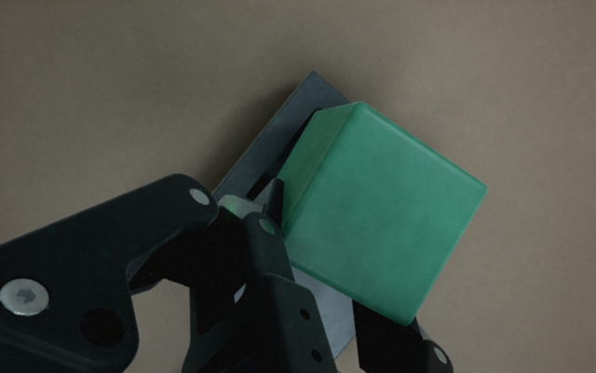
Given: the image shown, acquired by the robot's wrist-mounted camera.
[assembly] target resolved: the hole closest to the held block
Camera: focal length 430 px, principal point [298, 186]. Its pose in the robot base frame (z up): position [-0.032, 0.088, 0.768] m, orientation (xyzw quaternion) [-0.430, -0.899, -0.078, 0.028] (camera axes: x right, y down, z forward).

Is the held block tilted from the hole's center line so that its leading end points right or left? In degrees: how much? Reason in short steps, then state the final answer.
Leading end at [335, 196]
30 mm back along its center line: [362, 208]
If it were straight, that would be at [354, 208]
The difference has a component of 8.1 px right
At about 2.96 px/mm, that's 8.1 / 2.96 = 2.7 mm
Its rear end leans asin(2.7 / 30) = 5° that way, so its leading end points left
Answer: 5° left
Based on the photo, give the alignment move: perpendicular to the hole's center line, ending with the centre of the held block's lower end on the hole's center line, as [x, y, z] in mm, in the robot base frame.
[0.5, -2.0, 0.0]
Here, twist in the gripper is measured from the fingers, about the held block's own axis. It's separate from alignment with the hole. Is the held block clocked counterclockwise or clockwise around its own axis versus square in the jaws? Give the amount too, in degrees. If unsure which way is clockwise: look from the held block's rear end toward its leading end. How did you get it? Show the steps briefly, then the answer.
Across its leading end, its midline runs from [303, 249] to [366, 142]
Square in the fingers, that would run from [297, 245] to [372, 147]
So it's rolled about 7° counterclockwise
Answer: 7° counterclockwise
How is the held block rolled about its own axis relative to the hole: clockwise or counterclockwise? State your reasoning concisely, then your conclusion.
Across its leading end, its midline runs from [303, 249] to [366, 142]
Matched to the hole, that would run from [297, 245] to [373, 147]
So it's rolled about 8° counterclockwise
Answer: Counterclockwise
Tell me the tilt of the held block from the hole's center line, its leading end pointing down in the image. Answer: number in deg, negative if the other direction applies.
0
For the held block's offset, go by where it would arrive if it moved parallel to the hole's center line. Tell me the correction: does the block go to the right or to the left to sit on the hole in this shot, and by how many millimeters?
To the left, 1.9 millimeters
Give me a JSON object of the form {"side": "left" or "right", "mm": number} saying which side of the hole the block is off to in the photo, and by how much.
{"side": "right", "mm": 1.9}
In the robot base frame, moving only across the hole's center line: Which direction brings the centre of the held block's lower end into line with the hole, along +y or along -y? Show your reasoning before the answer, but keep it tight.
Move right ≈ -1.9 mm, along [-0.63, 0.77, 0.00]
Move down in the image ≈ -0.9 mm, along [0.77, 0.63, 0.00]
y: -1.9 × 0.77 + -0.9 × 0.63 = -2.0 mm
Answer: -y
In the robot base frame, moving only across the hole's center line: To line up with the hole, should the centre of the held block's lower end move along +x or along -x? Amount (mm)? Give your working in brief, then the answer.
Move right ≈ -1.9 mm, along [-0.63, 0.77, 0.00]
Move down in the image ≈ -0.9 mm, along [0.77, 0.63, 0.00]
x: -1.9 × -0.63 + -0.9 × 0.77 = 0.5 mm
Answer: 0.5 mm +x
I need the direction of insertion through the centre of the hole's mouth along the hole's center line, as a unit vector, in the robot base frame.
[0.00, 0.00, -1.00]
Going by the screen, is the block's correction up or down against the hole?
The correction is up on the screen.
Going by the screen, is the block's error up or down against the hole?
The error is down on the screen.
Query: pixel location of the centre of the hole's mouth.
[326, 190]
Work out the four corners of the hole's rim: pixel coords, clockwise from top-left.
[318, 105], [407, 181], [333, 271], [241, 200]
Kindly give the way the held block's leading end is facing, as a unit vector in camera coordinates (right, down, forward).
[-0.21, -0.11, 0.97]
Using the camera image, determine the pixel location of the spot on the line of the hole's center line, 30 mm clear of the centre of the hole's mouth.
[341, 201]
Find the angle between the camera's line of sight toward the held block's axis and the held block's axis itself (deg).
19
